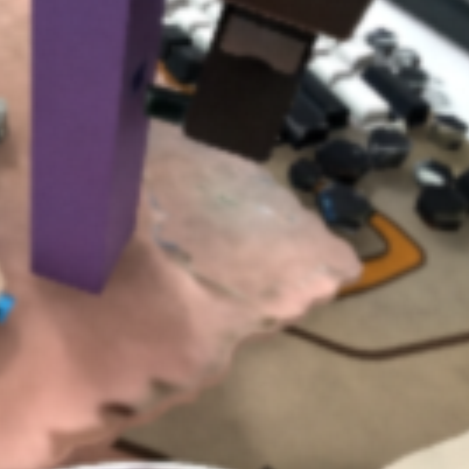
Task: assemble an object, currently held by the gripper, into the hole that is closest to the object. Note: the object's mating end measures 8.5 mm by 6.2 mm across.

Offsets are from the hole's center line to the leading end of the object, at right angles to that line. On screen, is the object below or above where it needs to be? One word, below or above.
below
